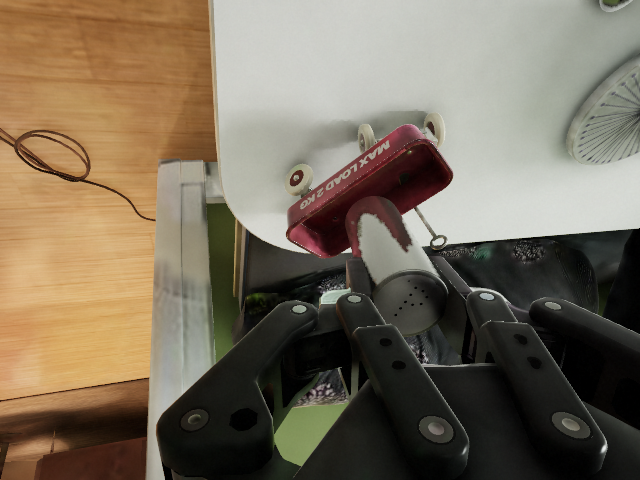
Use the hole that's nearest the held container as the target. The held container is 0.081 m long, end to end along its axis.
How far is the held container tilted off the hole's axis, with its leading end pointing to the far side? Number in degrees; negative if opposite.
28.8
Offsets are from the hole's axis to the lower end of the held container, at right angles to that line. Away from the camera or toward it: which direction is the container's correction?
Away from the camera.
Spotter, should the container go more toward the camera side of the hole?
No
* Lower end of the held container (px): [372, 221]
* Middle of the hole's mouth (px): [368, 208]
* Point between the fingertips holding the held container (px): [392, 275]
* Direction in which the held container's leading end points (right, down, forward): [-0.05, -0.44, 0.90]
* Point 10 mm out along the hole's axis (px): [373, 221]
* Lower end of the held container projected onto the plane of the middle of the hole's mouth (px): [366, 206]
